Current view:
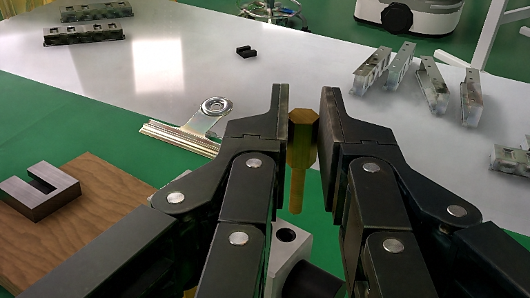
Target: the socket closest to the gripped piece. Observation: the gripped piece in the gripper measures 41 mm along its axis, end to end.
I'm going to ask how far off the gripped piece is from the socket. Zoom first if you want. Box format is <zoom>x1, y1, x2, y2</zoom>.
<zoom>210, 120, 360, 270</zoom>
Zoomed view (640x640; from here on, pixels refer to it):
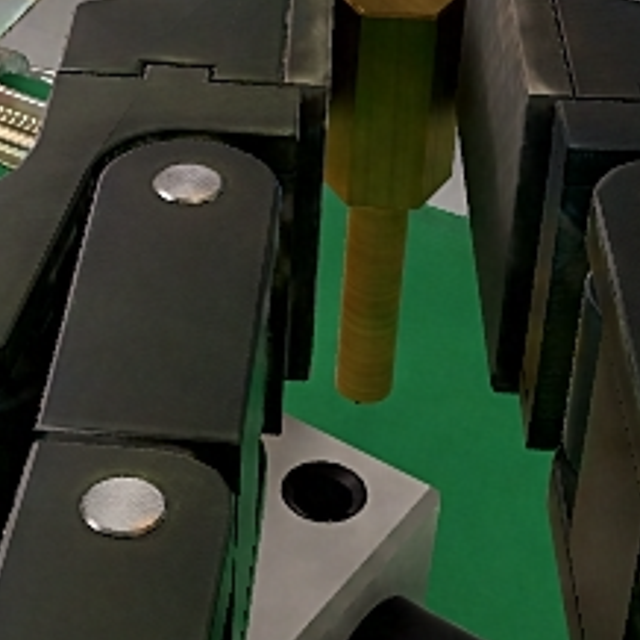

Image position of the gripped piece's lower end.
(363, 391)

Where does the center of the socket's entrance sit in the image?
(324, 491)

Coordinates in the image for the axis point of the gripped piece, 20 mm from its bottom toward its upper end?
(379, 204)

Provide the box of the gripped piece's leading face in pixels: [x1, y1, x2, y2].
[334, 372, 392, 410]

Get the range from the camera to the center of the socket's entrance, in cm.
20.1 cm

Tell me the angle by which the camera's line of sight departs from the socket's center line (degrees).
46

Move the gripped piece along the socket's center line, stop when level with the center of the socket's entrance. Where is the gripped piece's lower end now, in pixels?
(348, 514)

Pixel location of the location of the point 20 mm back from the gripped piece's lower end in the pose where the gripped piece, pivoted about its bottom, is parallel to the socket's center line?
(385, 207)

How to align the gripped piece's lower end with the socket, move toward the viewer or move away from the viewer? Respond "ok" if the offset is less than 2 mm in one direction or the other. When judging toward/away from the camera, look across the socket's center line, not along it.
Away

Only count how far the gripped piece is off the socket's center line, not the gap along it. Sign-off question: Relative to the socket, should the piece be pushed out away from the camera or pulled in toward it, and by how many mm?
Out away from the camera, 2.5 mm

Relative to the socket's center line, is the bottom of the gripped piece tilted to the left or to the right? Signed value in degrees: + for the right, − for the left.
1

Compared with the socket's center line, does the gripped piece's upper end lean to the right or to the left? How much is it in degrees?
1° left

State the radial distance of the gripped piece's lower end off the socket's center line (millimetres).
3.5

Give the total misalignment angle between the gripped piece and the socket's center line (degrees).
2
